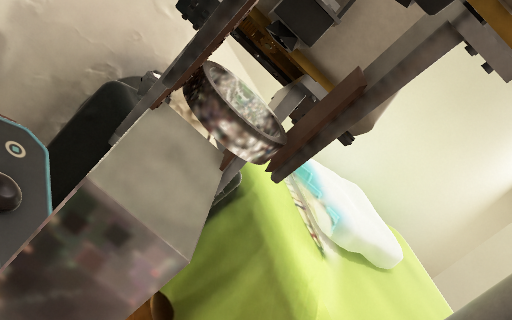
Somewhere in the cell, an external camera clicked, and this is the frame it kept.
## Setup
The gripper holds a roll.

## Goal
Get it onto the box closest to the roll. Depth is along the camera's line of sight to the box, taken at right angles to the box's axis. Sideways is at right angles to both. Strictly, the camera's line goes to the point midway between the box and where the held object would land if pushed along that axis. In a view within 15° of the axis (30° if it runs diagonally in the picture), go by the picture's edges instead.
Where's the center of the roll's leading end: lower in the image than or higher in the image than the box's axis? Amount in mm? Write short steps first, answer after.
Leading end at (225, 122), box at (173, 164)
Gap along the axis ≈ 31.3 mm
Pushed straight on, it lands at (174, 173)
Its miss has a component of 7.3 px down in the image
Scale that way ≈ 2.42 px/mm
Offset = 7.3 / 2.42 = 3.0 mm
Answer: 3.0 mm lower
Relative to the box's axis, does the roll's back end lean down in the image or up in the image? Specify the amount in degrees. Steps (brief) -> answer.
Leading end at (225, 122)
10 mm back along its center line: (243, 105)
If it were straight, that would be at (243, 105)
The difference has a component of 0.5 px up in the image
At about 2.6 px/mm, that's 0.5 / 2.6 = 0.2 mm
Its back end leans asin(0.2 / 10) = 1° that way, so its leading end points down in the image
Answer: 1° up
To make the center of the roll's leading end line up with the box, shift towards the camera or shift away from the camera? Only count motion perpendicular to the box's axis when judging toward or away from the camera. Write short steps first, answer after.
Leading end at (225, 122), box at (173, 164)
Gap along the axis ≈ 31.3 mm
Pushed straight on, it lands at (174, 173)
Its miss has a component of 5.9 px towards the camera
Scale that way ≈ 1.06 px/mm
Offset = 5.9 / 1.06 = 5.6 mm
Answer: away
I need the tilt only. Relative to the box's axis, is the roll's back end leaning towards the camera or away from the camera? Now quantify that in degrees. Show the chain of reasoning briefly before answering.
If it were straight, the roll would be seen about 72° from end-on
It's seen about 72° from end-on
Its back end leans 72 - 72 = 0°
Answer: 0°
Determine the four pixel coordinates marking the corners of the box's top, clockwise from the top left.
(160, 95), (229, 158), (193, 264), (85, 173)
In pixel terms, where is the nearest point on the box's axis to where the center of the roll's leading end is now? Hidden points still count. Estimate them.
(223, 114)
